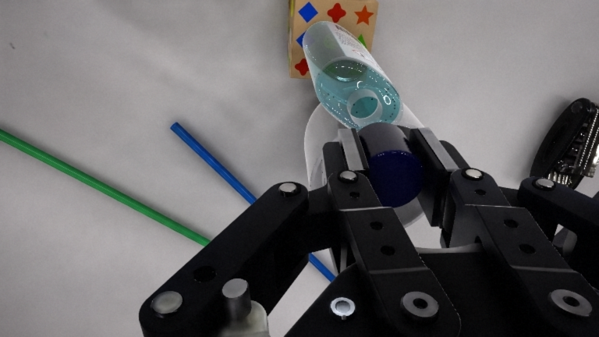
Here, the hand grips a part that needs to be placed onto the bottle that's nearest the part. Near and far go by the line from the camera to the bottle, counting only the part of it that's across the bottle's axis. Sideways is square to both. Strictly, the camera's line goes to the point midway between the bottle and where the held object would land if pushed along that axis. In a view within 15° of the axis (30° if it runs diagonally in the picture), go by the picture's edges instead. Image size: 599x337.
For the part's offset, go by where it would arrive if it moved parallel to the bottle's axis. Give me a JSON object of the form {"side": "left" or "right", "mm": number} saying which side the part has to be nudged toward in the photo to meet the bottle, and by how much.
{"side": "right", "mm": 2.9}
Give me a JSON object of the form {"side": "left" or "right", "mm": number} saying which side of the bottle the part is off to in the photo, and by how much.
{"side": "left", "mm": 2.9}
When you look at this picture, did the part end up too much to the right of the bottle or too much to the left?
left
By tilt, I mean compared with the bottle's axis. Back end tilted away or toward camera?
toward
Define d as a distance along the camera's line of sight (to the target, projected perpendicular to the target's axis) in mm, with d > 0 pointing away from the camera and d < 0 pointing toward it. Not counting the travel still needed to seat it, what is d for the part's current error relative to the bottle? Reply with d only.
3.2
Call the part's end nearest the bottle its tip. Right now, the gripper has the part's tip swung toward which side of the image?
Right
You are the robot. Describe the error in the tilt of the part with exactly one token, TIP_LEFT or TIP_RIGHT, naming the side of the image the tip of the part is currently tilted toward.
TIP_RIGHT
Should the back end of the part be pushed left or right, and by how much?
Right, 2°
